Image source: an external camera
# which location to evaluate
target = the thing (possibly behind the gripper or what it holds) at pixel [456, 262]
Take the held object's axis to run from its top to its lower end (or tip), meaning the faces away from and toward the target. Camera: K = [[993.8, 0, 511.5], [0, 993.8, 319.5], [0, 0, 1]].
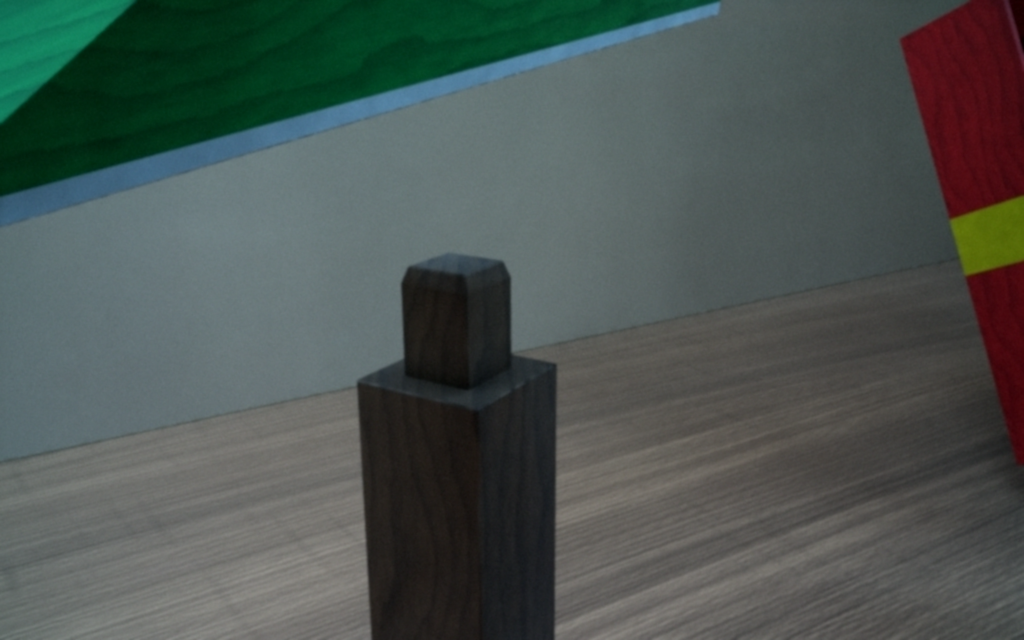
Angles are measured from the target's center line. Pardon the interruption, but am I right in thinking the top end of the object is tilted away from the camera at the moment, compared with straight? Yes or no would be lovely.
No
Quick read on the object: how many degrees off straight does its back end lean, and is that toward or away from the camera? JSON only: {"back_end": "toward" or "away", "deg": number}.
{"back_end": "toward", "deg": 11.7}
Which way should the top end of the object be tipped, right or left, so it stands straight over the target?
It should be tipped left.
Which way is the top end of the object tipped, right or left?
It's tipped right.
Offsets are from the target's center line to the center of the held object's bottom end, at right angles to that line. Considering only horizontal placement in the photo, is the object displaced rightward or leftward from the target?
It's displaced leftward.
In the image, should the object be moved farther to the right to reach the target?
Yes
